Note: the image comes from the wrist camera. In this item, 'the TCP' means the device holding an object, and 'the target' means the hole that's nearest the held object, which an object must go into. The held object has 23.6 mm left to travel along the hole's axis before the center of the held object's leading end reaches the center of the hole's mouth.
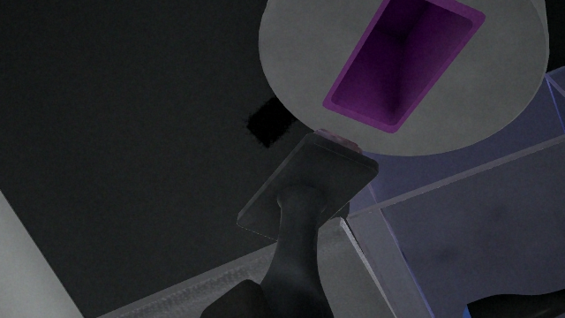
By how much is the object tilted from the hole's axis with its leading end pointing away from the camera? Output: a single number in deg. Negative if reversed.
+2
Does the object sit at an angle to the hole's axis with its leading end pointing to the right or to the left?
Left
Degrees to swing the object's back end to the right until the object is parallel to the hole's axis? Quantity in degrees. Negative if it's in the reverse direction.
-5
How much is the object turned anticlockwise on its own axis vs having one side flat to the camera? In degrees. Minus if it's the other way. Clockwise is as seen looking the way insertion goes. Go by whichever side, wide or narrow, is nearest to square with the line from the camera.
-25
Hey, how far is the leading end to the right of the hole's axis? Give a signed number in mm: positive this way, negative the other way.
-16.9
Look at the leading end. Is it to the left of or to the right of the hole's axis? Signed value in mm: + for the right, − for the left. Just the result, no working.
-16.9
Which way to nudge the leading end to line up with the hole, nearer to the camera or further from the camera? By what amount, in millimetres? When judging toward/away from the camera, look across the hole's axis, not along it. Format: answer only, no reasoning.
18.3 mm nearer
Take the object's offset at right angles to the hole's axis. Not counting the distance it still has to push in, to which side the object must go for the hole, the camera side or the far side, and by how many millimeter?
To the camera side, 18.3 mm.
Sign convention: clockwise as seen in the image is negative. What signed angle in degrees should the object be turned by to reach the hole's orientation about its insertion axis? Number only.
8
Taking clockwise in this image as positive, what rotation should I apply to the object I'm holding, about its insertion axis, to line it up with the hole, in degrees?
-8°
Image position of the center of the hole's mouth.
(395, 65)
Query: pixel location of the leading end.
(305, 173)
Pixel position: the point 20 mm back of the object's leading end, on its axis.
(297, 242)
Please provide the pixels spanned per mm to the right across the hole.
4.1
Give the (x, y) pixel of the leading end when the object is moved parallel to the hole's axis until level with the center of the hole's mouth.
(320, 106)
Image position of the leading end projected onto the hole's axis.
(386, 137)
